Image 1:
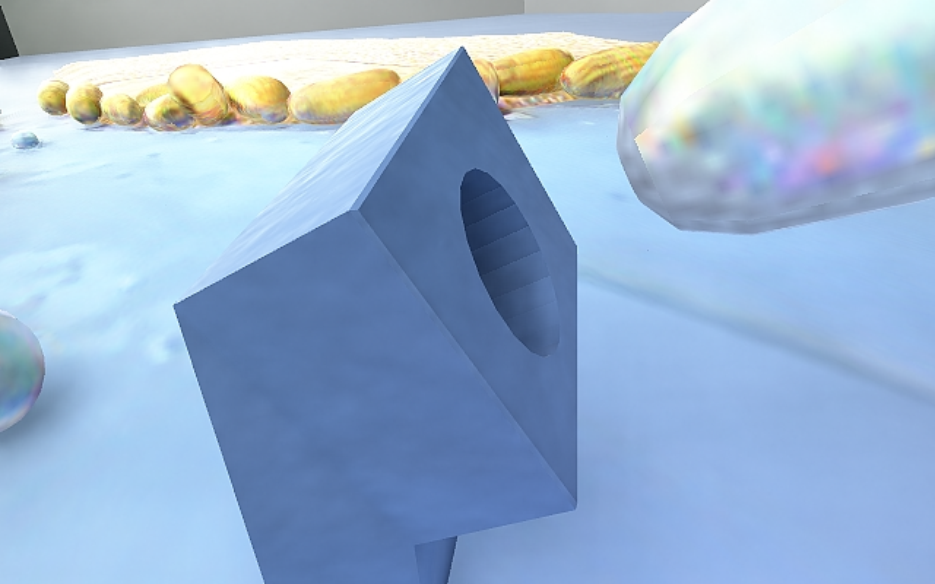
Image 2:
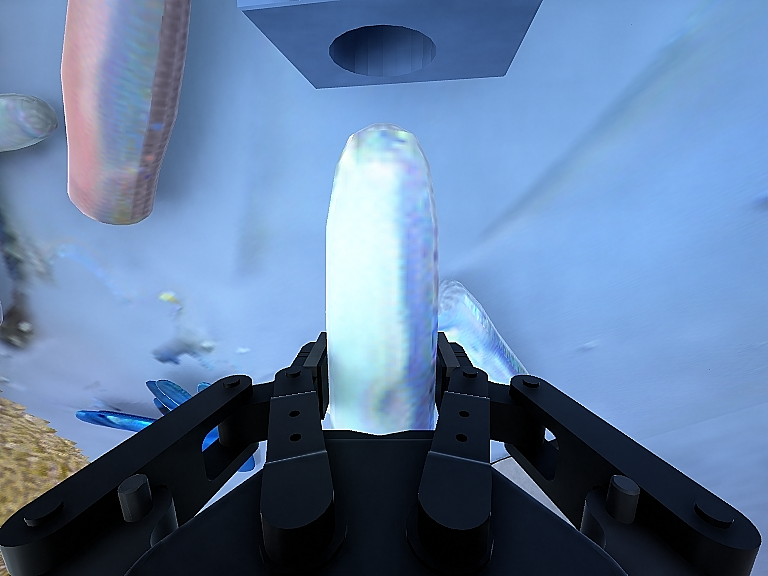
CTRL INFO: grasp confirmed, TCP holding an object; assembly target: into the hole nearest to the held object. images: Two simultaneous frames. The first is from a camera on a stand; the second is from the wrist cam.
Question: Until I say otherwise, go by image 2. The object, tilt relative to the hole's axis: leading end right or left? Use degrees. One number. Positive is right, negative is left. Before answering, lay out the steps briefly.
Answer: Leading end at (383, 127)
50 mm back along its center line: (383, 263)
If it were straight, that would be at (384, 263)
The difference has a component of 0.6 px left
At about 2.52 px/mm, that's 0.6 / 2.52 = 0.2 mm
Its tail end leans asin(0.2 / 50) = 0° that way
Answer: 0
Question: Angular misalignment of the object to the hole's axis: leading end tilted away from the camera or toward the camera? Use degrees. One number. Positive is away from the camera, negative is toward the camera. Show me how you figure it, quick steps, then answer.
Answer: If it were straight, the object would be seen about 76° from end-on
It's seen about 76° from end-on
Its tail end leans 76 - 76 = 0°
Answer: 0
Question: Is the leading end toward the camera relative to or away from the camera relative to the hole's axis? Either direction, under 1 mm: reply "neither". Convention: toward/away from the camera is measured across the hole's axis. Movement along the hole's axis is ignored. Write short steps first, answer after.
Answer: Image 2: leading end at (383, 127), hole at (382, 54)
Image 1: leading end at (629, 173), hole at (515, 261)
Let g be the gap along the axis, d the offset away from image 2's camera, and s the offset to the right in image 2
s ≈ 0.0 mm
In image 2 it looks 21.5 mm out along the axis: 0.92 g + 0.39 d = 21.5
In image 1 it looks -6.1 mm across the axis (down is positive): 0.95 d - 0.31 s = -6.1
Solving: g = 26.1 mm, d = -6.4 mm
Answer: toward
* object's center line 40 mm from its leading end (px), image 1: (892, 50)
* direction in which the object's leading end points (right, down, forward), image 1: [-0.83, 0.36, 0.42]
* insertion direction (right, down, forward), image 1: [-0.84, 0.35, 0.41]
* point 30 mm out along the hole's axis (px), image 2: (383, 142)
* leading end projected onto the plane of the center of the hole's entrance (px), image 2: (382, 46)
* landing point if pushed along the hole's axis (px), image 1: (499, 233)
